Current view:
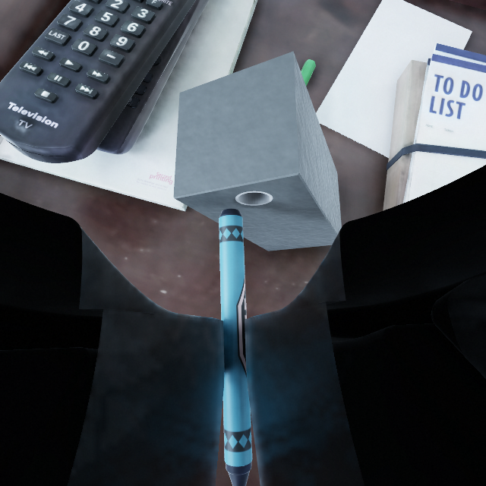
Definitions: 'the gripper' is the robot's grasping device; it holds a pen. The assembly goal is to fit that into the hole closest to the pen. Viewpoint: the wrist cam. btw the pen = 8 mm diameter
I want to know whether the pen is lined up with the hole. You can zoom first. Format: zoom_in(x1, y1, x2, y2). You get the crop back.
zoom_in(150, 170, 280, 300)
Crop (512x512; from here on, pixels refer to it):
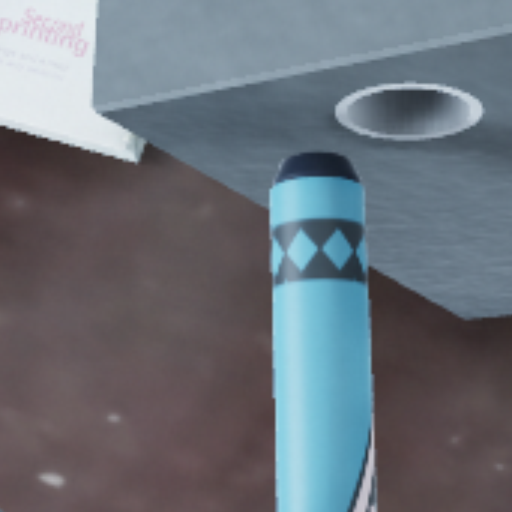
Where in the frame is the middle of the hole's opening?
(408, 113)
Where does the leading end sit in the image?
(316, 156)
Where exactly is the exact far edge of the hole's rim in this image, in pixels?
(406, 135)
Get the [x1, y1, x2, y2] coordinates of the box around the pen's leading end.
[276, 143, 355, 168]
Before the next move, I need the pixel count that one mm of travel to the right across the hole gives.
11.6
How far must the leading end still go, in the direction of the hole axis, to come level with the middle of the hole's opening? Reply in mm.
3.9 mm
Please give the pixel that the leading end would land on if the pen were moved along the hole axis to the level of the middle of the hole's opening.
(316, 114)
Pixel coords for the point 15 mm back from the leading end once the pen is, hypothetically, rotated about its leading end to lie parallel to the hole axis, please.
(314, 328)
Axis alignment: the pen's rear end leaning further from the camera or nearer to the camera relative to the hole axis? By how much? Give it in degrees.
2° further
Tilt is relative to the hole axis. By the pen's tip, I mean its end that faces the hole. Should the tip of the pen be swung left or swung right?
It should be swung right.
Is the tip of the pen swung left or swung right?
It's swung left.
